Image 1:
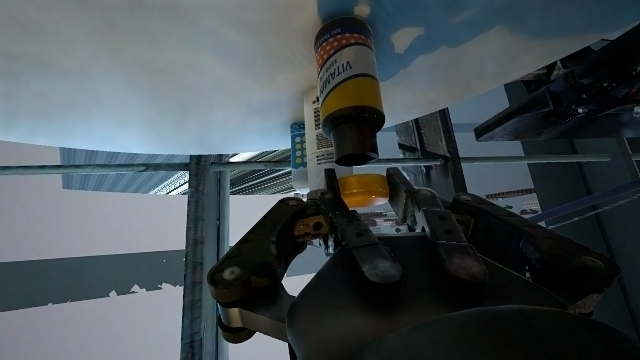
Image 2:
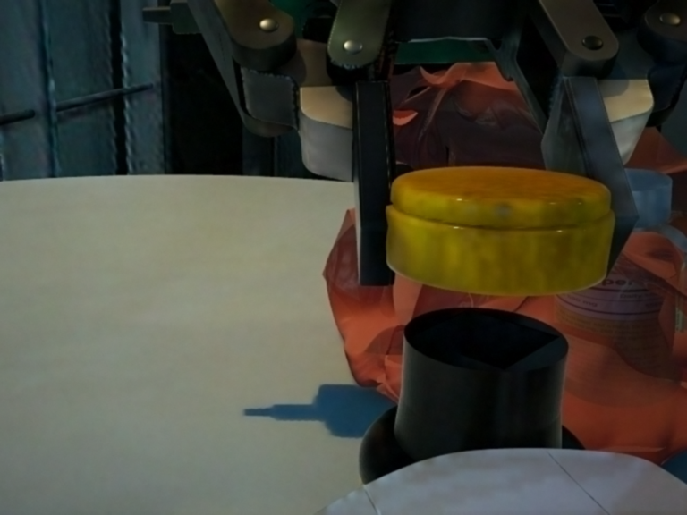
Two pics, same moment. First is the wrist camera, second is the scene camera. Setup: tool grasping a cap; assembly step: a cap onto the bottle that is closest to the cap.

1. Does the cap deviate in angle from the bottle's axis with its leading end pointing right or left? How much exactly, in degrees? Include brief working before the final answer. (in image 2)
Leading end at (493, 262)
10 mm back along its center line: (497, 209)
If it were straight, that would be at (498, 210)
The difference has a component of 1.0 px left
At about 5.6 px/mm, that's 1.0 / 5.6 = 0.2 mm
Its tail end leans asin(0.2 / 10) = 1° that way, so its leading end points right
So: 1 degree right
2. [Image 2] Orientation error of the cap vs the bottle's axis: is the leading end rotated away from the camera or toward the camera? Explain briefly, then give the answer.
Leading end at (493, 262)
10 mm back along its center line: (497, 209)
If it were straight, that would be at (498, 210)
The difference has a component of 0.5 px away from the camera
At about 1.31 px/mm, that's 0.5 / 1.31 = 0.4 mm
Its tail end leans asin(0.4 / 10) = 2° that way, so its leading end points toward the camera
So: toward
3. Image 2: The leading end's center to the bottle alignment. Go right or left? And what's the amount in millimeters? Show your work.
Leading end at (493, 262), bottle at (484, 336)
Gap along the axis ≈ 15.8 mm
Pushed straight on, it lands at (487, 340)
Its miss has a component of 2.8 px right
Scale that way ≈ 5.27 px/mm
Offset = 2.8 / 5.27 = 0.5 mm
So: 0.5 mm left
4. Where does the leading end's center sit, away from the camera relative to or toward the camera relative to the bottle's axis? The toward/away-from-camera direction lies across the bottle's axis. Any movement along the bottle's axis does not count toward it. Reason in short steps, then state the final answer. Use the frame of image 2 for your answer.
Image 2: leading end at (493, 262), bottle at (484, 336)
Image 1: leading end at (358, 182), bottle at (356, 160)
Let g be the gap along the axis, d the offset away from image 2's camera, and s the offset to the right in image 2
s ≈ 0.5 mm
In image 2 it looks 13.7 mm out along the axis: 0.92 g + 0.39 d = 13.7
In image 1 it looks 15.7 mm out along the axis: 0.95 g - 0.27 d + 0.12 s = 15.7
Solving: g = 15.8 mm, d = -2.2 mm
So: toward
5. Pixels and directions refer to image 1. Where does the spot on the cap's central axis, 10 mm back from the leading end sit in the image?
(360, 195)
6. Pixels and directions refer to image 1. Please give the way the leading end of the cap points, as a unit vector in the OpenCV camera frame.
[-0.06, -0.96, 0.28]
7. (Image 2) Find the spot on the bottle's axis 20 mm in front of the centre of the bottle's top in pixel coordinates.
(492, 237)
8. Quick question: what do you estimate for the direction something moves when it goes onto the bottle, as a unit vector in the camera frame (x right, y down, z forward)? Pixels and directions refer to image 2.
[-0.02, 0.95, 0.30]
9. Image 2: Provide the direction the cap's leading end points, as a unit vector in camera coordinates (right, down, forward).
[-0.01, 0.96, 0.26]
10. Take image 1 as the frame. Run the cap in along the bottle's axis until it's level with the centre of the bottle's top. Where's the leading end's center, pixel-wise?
(356, 161)
